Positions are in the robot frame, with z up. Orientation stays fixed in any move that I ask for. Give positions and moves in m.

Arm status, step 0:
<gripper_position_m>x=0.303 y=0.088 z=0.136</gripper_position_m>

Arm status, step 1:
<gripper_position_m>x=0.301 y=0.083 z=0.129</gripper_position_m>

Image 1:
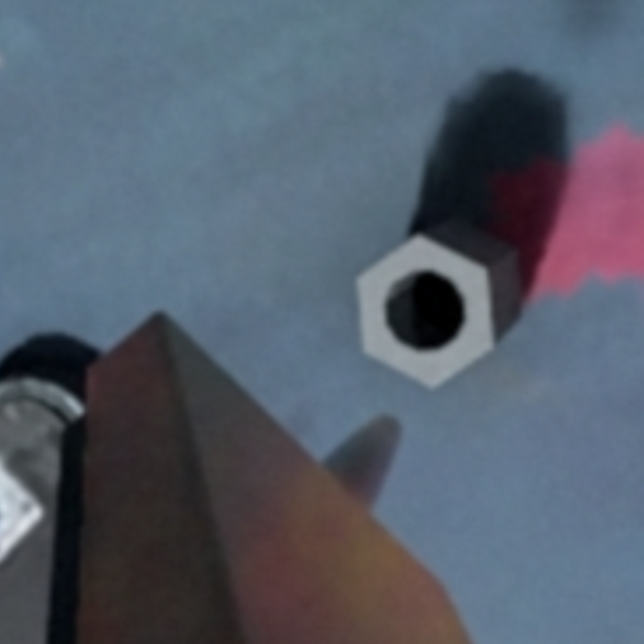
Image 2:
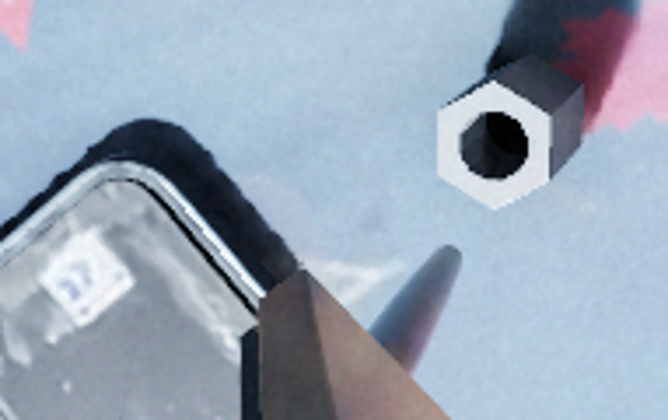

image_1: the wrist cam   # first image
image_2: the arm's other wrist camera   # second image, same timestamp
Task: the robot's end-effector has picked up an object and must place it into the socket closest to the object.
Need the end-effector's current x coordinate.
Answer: 0.301 m
